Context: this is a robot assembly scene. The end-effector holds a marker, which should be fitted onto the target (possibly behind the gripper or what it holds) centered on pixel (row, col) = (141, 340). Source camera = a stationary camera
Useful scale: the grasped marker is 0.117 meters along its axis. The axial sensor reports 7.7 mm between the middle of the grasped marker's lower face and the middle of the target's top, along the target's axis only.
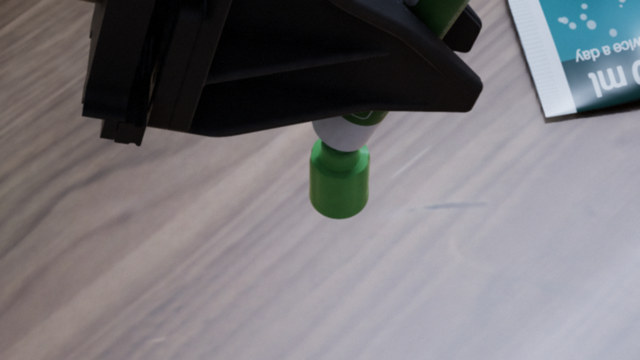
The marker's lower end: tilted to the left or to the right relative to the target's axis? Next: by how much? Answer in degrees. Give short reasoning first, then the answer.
Lower end at (340, 126)
50 mm back along its center line: (411, 23)
If it were straight, that would be at (342, 14)
The difference has a component of 68.7 px to the right
At about 3.93 px/mm, that's 68.7 / 3.93 = 17.5 mm
Its back end leans asin(17.5 / 50) = 20° that way, so its lower end points to the left
So: Left, 20°
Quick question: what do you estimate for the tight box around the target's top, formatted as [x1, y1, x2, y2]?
[321, 126, 359, 157]
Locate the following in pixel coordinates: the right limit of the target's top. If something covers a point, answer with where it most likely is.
(359, 142)
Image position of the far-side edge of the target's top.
(340, 126)
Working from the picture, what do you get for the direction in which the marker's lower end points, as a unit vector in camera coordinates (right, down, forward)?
[-0.35, 0.50, 0.79]
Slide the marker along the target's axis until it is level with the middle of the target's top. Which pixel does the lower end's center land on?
(339, 141)
